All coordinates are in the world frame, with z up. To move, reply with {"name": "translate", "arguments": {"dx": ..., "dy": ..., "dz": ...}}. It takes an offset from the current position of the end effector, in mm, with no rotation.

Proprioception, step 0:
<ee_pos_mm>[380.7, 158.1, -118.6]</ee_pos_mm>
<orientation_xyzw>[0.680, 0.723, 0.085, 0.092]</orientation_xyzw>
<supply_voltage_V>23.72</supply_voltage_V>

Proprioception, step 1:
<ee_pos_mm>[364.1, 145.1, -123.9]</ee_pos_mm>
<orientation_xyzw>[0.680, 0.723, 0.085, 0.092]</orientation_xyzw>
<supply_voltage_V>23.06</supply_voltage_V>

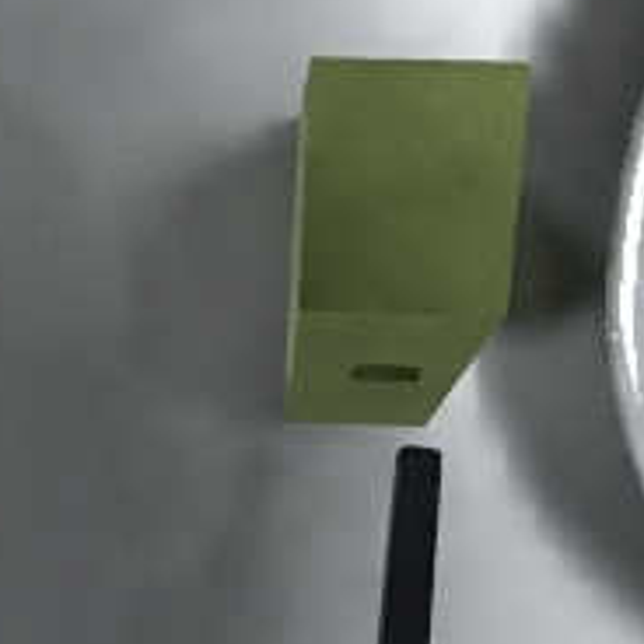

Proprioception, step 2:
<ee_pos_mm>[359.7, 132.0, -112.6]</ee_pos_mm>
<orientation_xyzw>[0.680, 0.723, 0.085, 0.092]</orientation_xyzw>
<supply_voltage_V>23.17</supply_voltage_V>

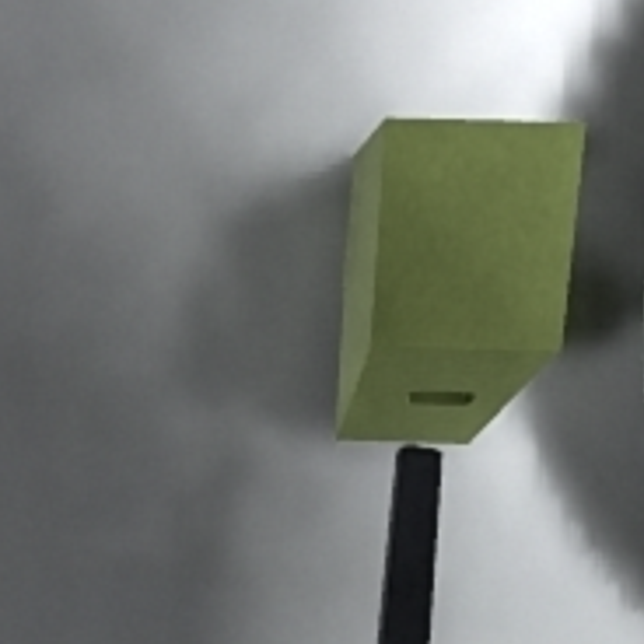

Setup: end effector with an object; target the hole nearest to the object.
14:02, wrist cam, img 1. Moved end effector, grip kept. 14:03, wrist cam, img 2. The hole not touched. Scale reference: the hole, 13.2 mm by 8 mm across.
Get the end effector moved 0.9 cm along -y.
{"name": "translate", "arguments": {"dx": 0.0, "dy": -9.0, "dz": 0.0}}
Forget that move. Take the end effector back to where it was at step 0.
{"name": "translate", "arguments": {"dx": 21.0, "dy": 26.1, "dz": -6.0}}
